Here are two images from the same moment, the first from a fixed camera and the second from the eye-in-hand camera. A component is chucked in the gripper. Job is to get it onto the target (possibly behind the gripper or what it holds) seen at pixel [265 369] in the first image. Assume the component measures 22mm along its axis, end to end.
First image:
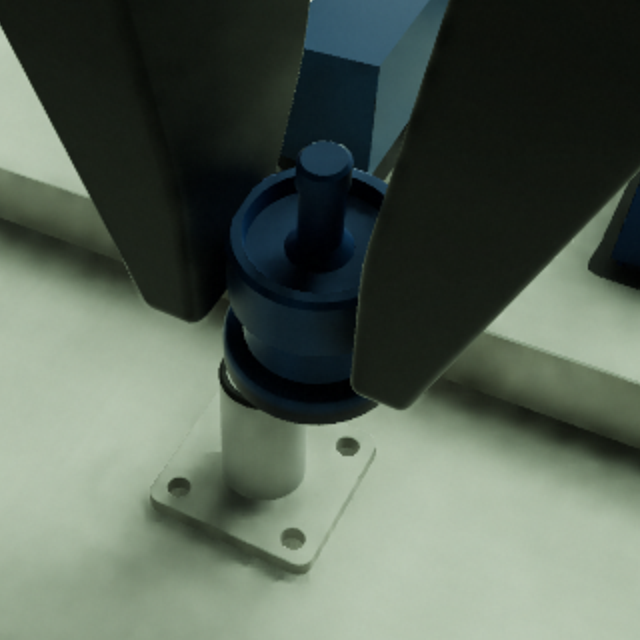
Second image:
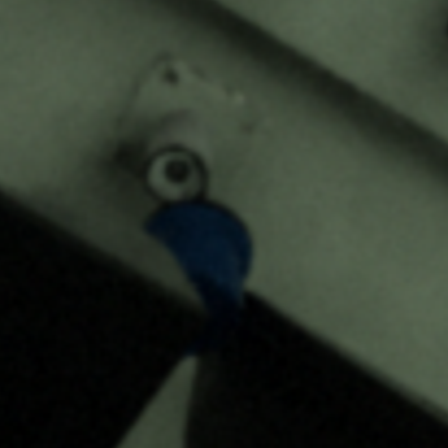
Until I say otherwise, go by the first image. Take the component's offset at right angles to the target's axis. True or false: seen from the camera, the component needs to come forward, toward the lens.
False
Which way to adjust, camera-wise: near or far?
Far.
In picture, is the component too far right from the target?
Yes
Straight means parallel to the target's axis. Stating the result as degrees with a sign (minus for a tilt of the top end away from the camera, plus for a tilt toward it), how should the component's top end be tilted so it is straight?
-8°
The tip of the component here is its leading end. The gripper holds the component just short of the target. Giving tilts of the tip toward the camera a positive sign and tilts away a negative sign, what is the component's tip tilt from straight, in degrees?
-8°
